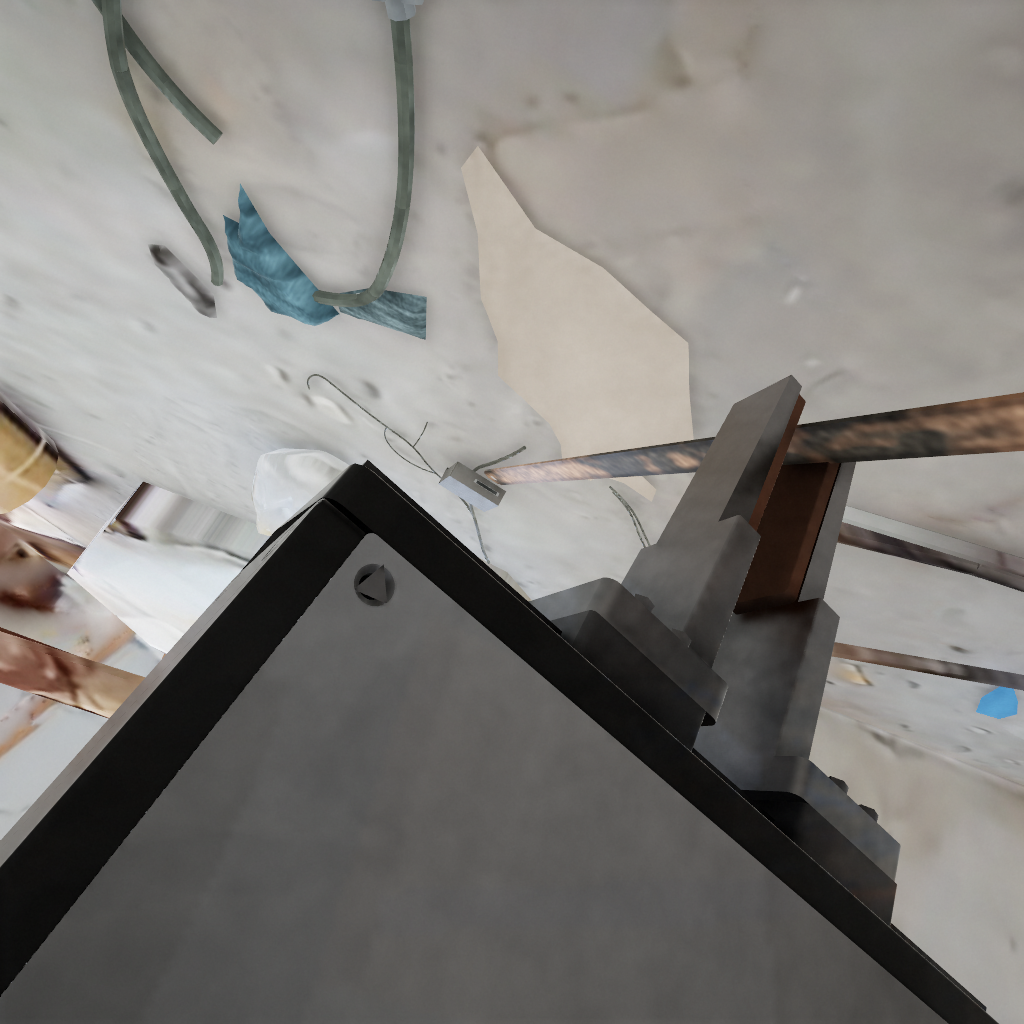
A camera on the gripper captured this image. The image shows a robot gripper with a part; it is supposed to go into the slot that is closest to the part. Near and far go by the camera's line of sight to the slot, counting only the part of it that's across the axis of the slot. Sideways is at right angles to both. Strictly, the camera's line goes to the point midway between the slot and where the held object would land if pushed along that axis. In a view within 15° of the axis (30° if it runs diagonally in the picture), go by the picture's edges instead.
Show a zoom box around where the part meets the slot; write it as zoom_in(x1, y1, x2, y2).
zoom_in(430, 420, 530, 520)
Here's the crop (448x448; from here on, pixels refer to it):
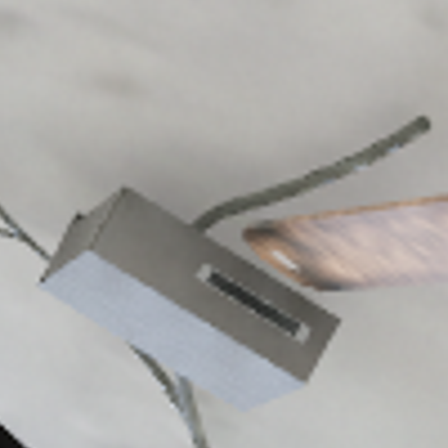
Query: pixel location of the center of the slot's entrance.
(253, 303)
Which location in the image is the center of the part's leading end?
(269, 258)
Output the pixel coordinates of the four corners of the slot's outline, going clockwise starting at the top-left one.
(212, 269), (301, 324), (294, 336), (206, 281)
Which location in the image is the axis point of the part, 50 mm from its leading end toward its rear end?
(405, 244)
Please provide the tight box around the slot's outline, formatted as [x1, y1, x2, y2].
[206, 269, 301, 336]
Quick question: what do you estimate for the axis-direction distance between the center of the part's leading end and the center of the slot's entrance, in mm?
2.9 mm
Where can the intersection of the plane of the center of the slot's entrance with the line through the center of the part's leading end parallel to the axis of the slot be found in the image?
(263, 262)
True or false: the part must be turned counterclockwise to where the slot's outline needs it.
True
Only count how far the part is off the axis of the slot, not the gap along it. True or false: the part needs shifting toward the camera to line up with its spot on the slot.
True
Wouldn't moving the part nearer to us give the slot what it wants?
Yes
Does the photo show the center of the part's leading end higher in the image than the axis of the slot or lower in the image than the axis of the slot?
higher
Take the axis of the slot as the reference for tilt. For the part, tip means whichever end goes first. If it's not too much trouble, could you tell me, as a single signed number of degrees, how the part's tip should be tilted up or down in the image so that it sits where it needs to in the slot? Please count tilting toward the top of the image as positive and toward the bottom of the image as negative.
-7°
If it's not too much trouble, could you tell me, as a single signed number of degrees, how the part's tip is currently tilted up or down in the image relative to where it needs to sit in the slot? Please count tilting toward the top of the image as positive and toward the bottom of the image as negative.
+7°
